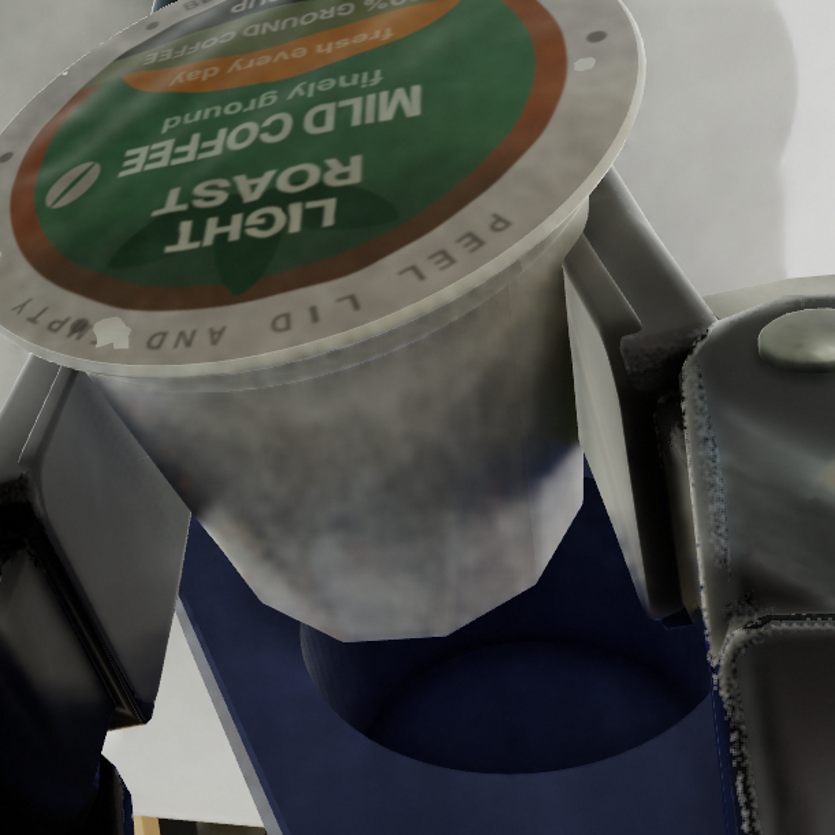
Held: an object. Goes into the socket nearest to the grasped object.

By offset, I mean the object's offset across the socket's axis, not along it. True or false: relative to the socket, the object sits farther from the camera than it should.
True
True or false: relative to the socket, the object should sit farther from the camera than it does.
False
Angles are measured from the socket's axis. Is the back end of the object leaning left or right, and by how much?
Left, 4°
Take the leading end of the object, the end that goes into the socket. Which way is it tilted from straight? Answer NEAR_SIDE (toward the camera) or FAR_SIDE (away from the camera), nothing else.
FAR_SIDE
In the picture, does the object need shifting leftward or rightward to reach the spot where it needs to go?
It needs shifting rightward.
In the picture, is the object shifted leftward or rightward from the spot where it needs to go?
It's shifted leftward.
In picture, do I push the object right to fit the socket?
Yes
